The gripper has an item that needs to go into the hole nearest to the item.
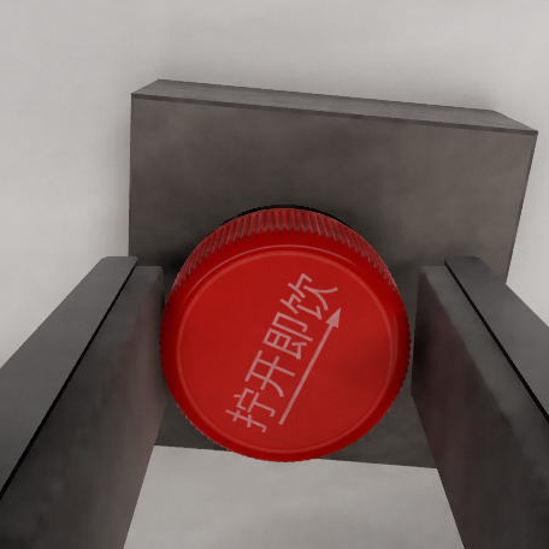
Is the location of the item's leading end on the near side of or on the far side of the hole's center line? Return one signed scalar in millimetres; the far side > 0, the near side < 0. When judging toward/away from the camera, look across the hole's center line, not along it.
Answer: -4.2
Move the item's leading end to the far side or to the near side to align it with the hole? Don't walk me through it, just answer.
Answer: far side
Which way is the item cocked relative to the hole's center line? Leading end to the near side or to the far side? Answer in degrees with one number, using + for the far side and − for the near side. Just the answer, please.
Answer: 4
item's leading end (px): (284, 319)
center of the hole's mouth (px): (283, 305)
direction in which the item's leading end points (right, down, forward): [-0.01, -0.28, 0.96]
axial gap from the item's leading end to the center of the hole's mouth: 14.6 mm
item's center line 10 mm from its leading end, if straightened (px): (283, 353)
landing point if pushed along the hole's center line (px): (284, 279)
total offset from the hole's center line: 4.2 mm
